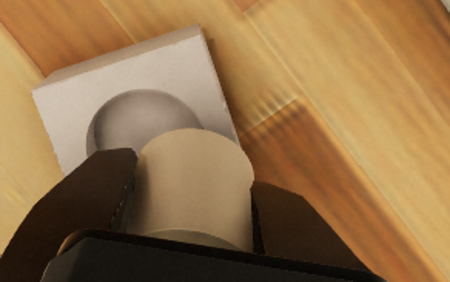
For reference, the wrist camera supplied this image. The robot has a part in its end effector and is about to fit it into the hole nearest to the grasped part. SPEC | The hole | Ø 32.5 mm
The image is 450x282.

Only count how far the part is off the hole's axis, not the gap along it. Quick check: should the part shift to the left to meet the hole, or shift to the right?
It should shift to the left.

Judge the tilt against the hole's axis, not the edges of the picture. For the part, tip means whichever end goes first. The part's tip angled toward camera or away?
toward
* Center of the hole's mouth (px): x=145, y=147
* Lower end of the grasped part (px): x=193, y=174
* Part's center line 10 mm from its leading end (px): x=191, y=205
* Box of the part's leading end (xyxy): [135, 127, 253, 216]
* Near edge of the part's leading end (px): x=199, y=127
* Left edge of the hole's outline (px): x=85, y=141
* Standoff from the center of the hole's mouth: 12 mm
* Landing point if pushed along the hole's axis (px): x=192, y=154
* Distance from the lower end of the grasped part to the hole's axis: 13 mm
